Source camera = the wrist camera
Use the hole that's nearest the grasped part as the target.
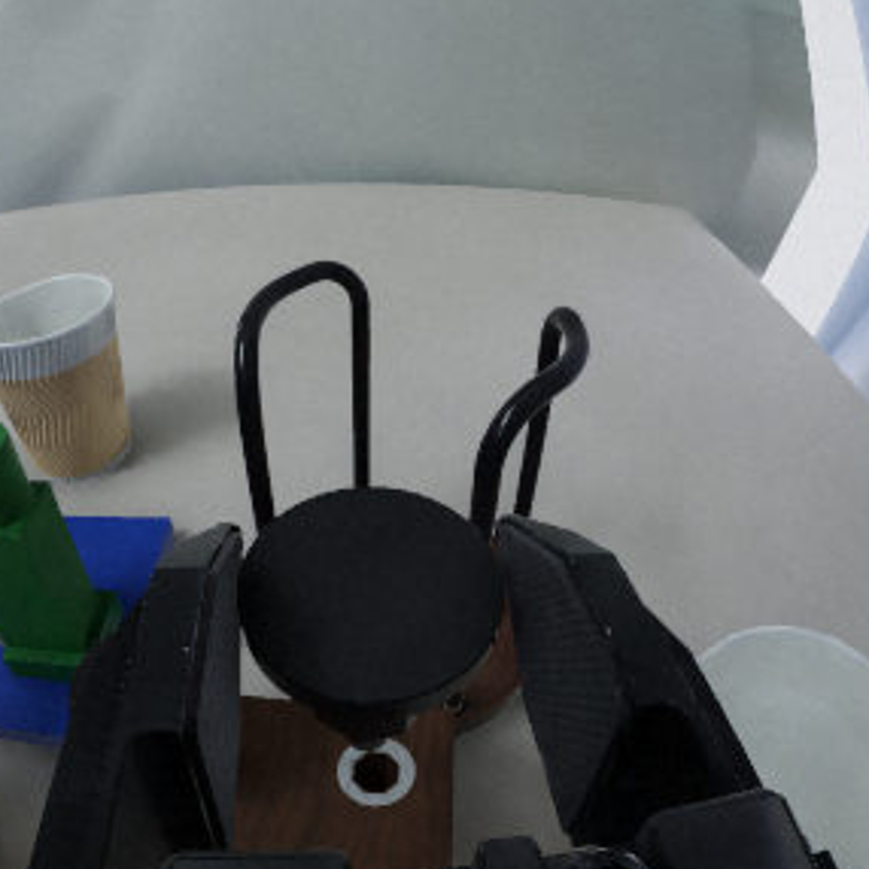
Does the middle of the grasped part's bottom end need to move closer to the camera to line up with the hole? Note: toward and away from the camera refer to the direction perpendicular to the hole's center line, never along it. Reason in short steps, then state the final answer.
Bottom at (366, 737), hole at (376, 770)
Gap along the axis ≈ 27.3 mm
Pushed straight in, it lands at (366, 785)
Its miss has a component of 14.9 px closer to the camera
Scale that way ≈ 3.48 px/mm
Offset = 14.9 / 3.48 = 4.3 mm
So: no
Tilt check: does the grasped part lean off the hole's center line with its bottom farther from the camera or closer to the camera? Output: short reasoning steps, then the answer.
If it were straight, the grasped part would be seen about 28° from end-on
It's seen about 23° from end-on
Its top leans 28 - 23 = 5° closer to the camera, so its bottom points farther from the camera
So: farther
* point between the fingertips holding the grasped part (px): (364, 540)
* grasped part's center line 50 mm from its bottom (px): (370, 611)
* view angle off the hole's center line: 25°
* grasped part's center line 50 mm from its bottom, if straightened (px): (365, 592)
